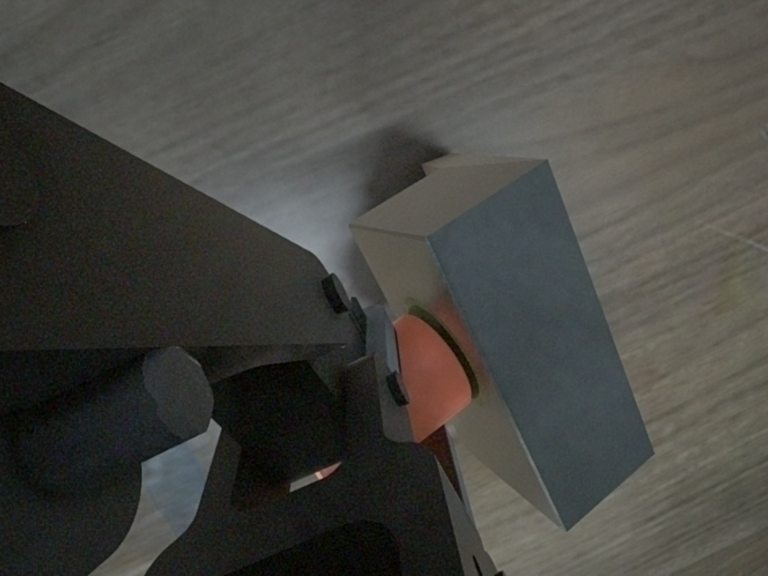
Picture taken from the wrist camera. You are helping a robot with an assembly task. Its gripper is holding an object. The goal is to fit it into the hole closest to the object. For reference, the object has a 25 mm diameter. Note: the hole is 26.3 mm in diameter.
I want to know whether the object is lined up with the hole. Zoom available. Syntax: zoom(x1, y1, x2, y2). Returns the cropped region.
zoom(360, 250, 550, 440)
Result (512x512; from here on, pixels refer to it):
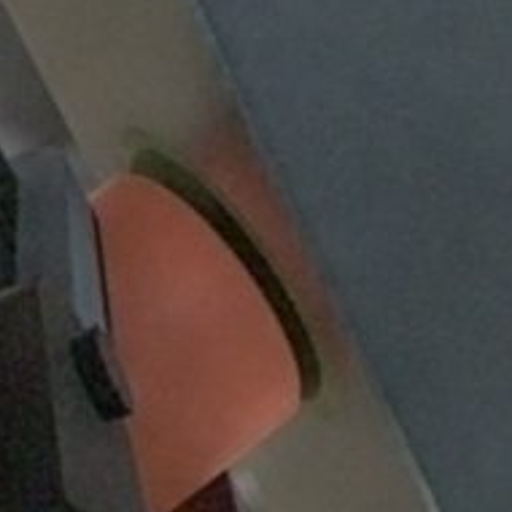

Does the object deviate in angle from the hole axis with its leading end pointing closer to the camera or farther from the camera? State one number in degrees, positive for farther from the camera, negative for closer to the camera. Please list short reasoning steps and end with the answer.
Leading end at (201, 294)
10 mm back along its center line: (110, 362)
If it were straight, that would be at (108, 361)
The difference has a component of 1.6 px closer to the camera
At about 2.11 px/mm, that's 1.6 / 2.11 = 0.8 mm
Its back end leans asin(0.8 / 10) = 5° that way, so its leading end points farther from the camera
Answer: +5

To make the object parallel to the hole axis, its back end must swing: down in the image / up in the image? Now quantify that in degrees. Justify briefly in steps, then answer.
Leading end at (201, 294)
10 mm back along its center line: (110, 362)
If it were straight, that would be at (108, 361)
The difference has a component of 1.9 px down in the image
At about 12.07 px/mm, that's 1.9 / 12.07 = 0.2 mm
Its back end leans asin(0.2 / 10) = 1° that way, so its leading end points up in the image
Answer: up, 1°

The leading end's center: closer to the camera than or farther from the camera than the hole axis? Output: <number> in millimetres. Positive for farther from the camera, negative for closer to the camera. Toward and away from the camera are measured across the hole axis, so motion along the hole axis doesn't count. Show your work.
Leading end at (201, 294), hole at (221, 274)
Gap along the axis ≈ 2.9 mm
Pushed straight in, it lands at (228, 275)
Its miss has a component of 4.9 px closer to the camera
Scale that way ≈ 3.15 px/mm
Offset = 4.9 / 3.15 = 1.6 mm
Answer: -1.6

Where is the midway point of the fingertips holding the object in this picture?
(43, 411)

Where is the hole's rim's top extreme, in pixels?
(133, 152)

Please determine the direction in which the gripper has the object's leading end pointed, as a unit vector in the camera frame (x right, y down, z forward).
[0.79, -0.52, 0.32]
